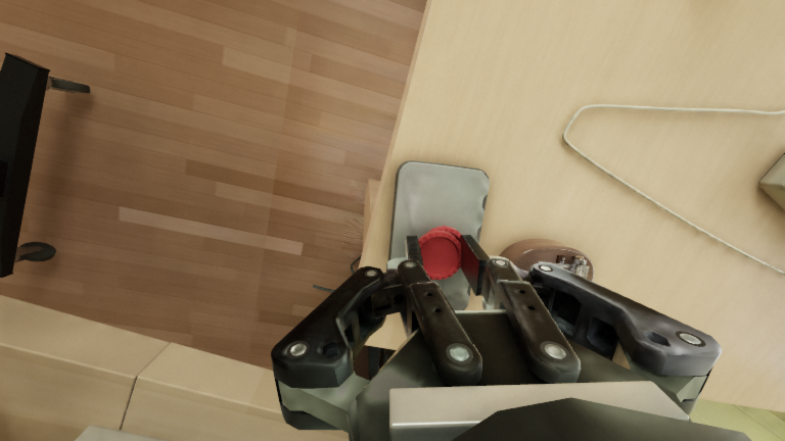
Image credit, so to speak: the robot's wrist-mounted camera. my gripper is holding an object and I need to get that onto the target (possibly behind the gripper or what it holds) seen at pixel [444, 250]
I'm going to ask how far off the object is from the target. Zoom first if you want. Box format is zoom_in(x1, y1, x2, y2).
zoom_in(380, 200, 490, 310)
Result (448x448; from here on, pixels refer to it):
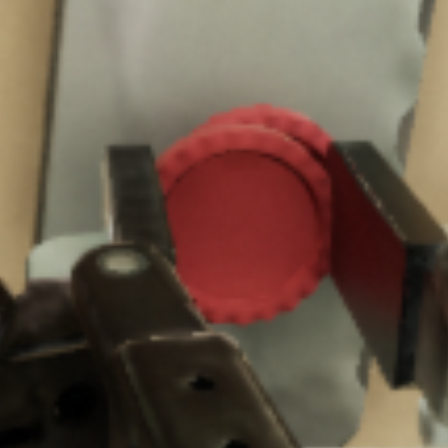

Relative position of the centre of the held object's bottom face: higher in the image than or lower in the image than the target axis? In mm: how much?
0.3 mm higher

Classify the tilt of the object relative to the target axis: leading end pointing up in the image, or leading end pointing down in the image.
down

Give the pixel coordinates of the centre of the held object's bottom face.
(232, 218)

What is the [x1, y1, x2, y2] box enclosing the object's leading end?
[133, 122, 331, 310]

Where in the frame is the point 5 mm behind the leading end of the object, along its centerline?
(238, 227)

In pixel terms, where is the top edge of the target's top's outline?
(268, 114)

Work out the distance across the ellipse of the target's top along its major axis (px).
193

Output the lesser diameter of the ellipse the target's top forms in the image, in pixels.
172

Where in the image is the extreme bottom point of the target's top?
(258, 293)

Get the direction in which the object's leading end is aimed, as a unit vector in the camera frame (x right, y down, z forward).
[-0.01, -0.18, 0.98]

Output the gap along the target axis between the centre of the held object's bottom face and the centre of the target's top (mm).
5.5

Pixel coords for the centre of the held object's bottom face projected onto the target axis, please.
(272, 218)
